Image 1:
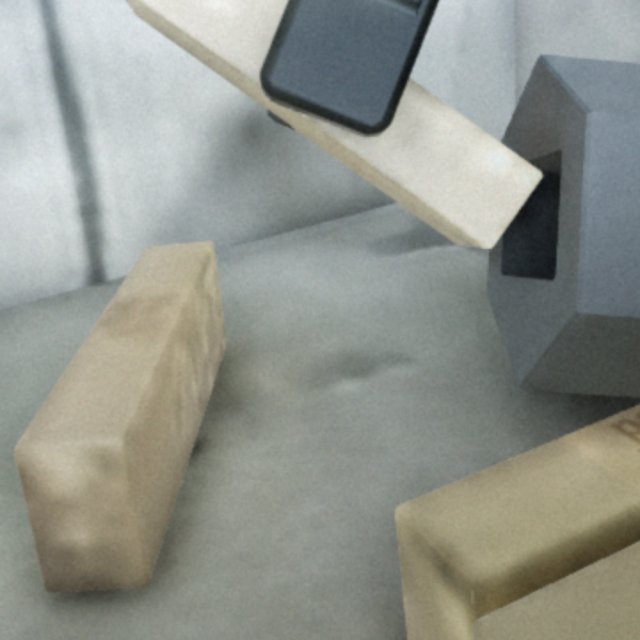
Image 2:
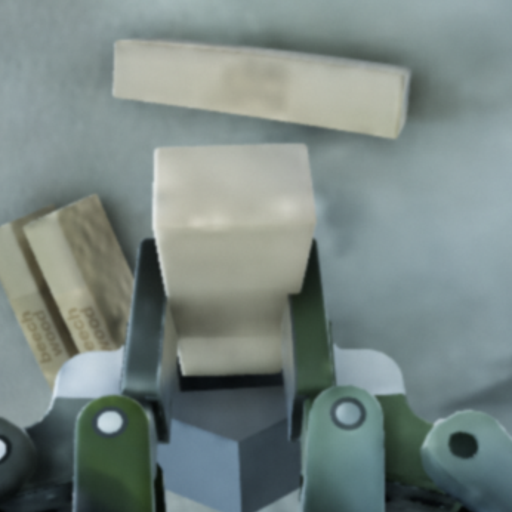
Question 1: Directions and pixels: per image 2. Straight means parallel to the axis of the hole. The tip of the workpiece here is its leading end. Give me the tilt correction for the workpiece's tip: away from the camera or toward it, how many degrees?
Toward the camera, 32°
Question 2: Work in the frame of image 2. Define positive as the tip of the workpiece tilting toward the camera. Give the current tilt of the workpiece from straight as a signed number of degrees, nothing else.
-32
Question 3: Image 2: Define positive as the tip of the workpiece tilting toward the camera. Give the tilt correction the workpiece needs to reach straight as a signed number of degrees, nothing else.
32
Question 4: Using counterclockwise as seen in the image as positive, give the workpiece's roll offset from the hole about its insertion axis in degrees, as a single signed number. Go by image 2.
-2
